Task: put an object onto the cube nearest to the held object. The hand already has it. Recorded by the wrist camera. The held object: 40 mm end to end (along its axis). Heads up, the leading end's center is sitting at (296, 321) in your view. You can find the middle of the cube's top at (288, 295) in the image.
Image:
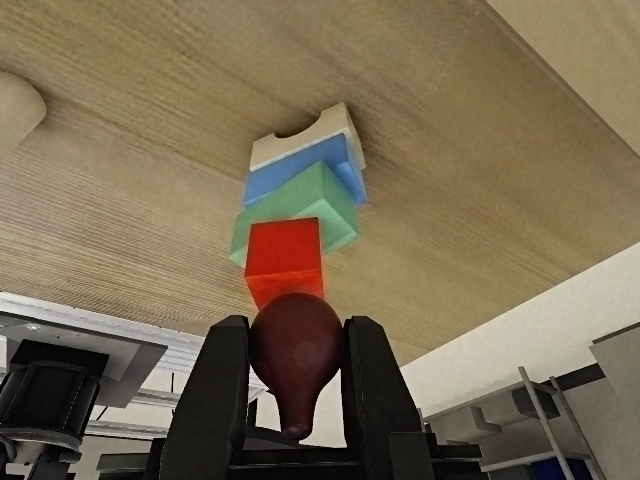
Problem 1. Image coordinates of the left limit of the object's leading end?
(255, 321)
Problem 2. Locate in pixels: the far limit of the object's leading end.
(296, 346)
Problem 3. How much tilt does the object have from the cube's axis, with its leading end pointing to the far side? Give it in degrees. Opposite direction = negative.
12
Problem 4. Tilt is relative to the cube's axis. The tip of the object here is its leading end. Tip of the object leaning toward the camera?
No
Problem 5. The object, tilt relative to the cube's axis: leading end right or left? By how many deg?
0°
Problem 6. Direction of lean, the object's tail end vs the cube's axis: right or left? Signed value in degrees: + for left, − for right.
0
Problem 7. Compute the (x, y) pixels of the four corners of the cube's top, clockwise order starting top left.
(242, 277), (321, 269), (327, 310), (260, 316)
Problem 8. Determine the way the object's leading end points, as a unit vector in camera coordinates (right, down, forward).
[-0.05, -0.58, 0.81]
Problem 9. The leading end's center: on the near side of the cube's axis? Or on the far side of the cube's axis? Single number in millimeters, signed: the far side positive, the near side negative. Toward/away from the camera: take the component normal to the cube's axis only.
-6.8
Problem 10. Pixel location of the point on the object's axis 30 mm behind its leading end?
(296, 401)
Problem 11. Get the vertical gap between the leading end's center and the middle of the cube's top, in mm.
15.4 mm
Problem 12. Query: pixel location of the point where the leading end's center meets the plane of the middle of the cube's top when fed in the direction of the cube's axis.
(297, 285)
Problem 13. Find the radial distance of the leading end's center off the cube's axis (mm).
7.5 mm
